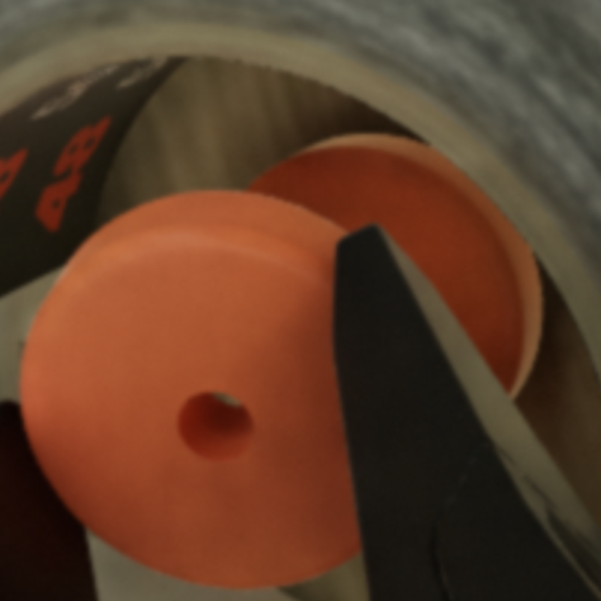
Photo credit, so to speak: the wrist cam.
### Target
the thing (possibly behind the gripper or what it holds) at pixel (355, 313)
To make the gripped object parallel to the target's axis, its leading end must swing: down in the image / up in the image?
down
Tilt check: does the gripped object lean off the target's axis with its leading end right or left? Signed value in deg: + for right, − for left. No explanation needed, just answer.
-13.2
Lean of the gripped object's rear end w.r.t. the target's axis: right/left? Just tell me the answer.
right
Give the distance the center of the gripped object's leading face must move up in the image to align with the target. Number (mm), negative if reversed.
-4.2
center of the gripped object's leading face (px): [234, 365]
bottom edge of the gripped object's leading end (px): [237, 534]
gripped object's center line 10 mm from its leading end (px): [213, 419]
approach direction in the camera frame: [0.47, -0.16, 0.87]
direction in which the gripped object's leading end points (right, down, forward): [0.25, -0.33, 0.91]
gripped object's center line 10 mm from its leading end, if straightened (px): [188, 399]
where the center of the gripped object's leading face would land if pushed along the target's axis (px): [356, 277]
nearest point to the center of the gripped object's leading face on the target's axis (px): [233, 408]
